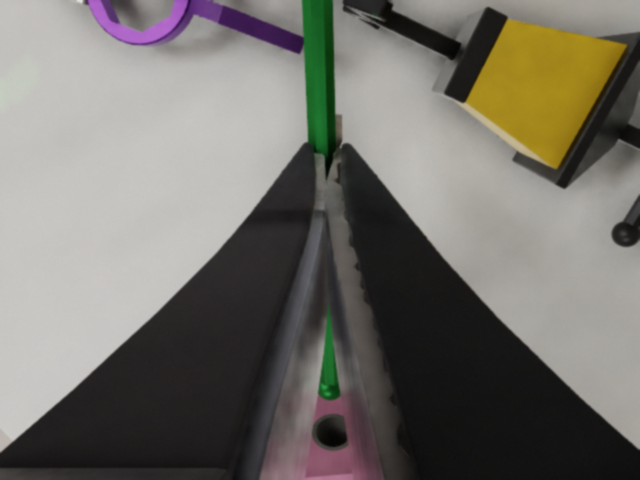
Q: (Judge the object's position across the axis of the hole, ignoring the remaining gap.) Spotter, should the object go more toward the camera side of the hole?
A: Yes
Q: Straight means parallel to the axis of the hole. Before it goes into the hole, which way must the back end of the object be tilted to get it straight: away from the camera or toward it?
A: The back end must be tilted 10° toward the camera.
